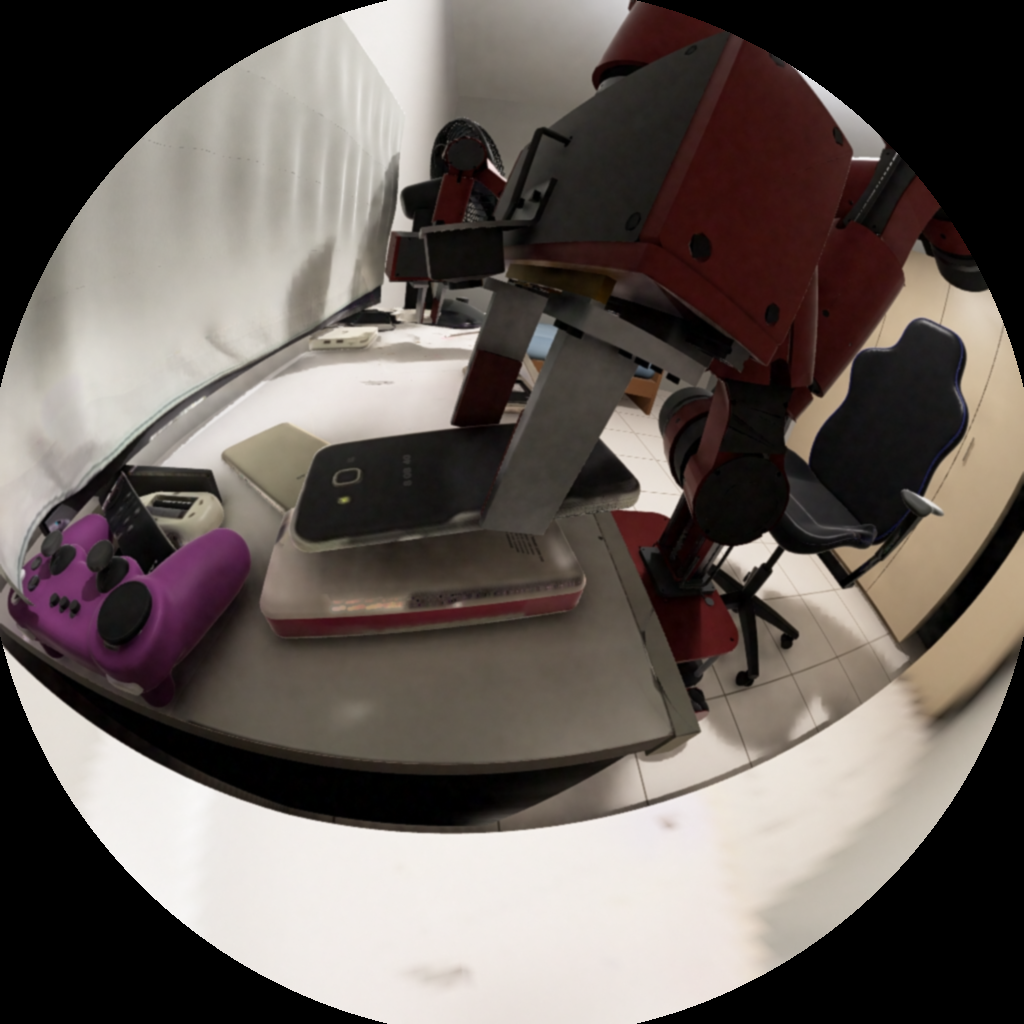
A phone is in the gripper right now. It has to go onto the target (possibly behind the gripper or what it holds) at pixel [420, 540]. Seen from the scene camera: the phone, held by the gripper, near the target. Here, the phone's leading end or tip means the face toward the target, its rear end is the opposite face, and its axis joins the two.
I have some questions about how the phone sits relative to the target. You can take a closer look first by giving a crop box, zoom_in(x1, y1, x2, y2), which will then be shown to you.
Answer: zoom_in(240, 210, 810, 780)
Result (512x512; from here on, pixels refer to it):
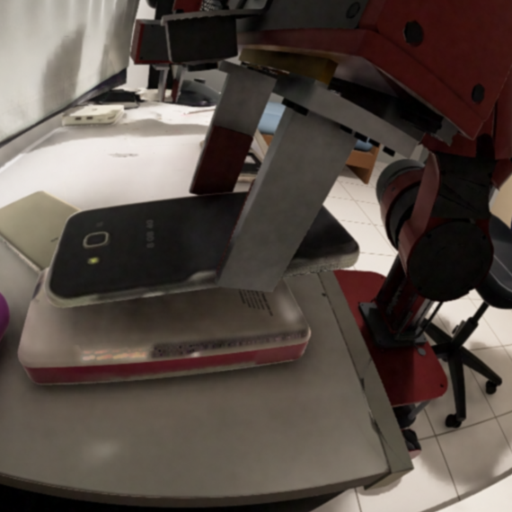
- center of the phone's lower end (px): (200, 241)
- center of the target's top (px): (161, 296)
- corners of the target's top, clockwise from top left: (42, 265), (269, 254), (310, 328), (18, 353)
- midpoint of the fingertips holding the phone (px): (223, 230)
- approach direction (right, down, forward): [-0.15, 0.78, 0.61]
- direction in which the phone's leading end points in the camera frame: [-0.04, 0.77, 0.63]
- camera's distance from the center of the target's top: 17.6 cm
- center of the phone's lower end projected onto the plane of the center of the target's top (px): (196, 289)
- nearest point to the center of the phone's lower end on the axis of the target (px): (161, 247)
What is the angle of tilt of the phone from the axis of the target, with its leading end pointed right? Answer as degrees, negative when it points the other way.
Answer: 7
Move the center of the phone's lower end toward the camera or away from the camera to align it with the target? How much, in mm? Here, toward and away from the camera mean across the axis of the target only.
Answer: 7 mm toward
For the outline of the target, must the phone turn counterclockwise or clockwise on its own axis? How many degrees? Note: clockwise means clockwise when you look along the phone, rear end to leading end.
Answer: 1 deg counterclockwise
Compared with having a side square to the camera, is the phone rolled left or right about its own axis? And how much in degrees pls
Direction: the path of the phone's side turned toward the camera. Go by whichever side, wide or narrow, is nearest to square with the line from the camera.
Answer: 7 deg right
